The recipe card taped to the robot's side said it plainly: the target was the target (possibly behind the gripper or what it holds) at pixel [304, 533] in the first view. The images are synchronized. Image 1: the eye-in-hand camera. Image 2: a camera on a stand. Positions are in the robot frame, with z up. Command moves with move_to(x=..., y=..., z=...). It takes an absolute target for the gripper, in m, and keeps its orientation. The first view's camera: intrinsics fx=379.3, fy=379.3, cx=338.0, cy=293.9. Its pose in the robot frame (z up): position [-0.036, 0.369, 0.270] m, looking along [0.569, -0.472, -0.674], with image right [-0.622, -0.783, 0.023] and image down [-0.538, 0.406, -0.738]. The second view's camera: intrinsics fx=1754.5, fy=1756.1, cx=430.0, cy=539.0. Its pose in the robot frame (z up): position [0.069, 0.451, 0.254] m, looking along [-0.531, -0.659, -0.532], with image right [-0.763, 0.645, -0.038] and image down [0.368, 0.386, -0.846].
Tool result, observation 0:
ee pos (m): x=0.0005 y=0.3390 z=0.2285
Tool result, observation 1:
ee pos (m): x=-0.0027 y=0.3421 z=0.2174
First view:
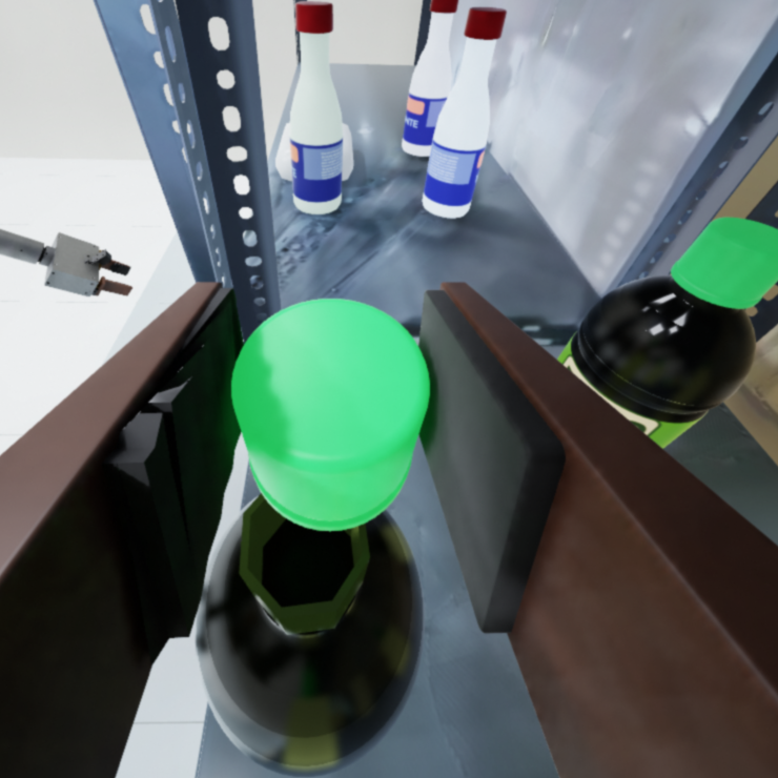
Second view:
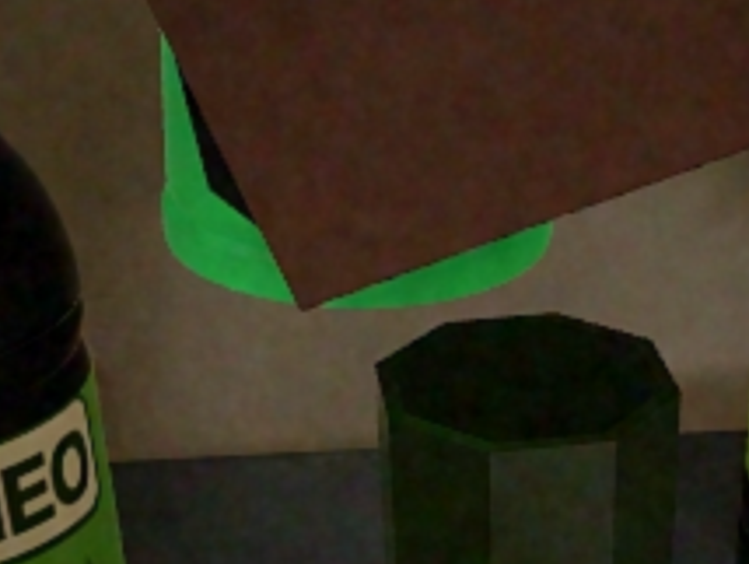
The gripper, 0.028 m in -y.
move_to(x=-0.0027, y=0.3141, z=0.2174)
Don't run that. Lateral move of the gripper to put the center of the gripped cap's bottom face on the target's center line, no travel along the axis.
move_to(x=-0.0096, y=0.3535, z=0.2174)
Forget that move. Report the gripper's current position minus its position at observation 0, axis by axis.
x=-0.0032 y=0.0031 z=-0.0111
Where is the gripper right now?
x=-0.0027 y=0.3421 z=0.2174
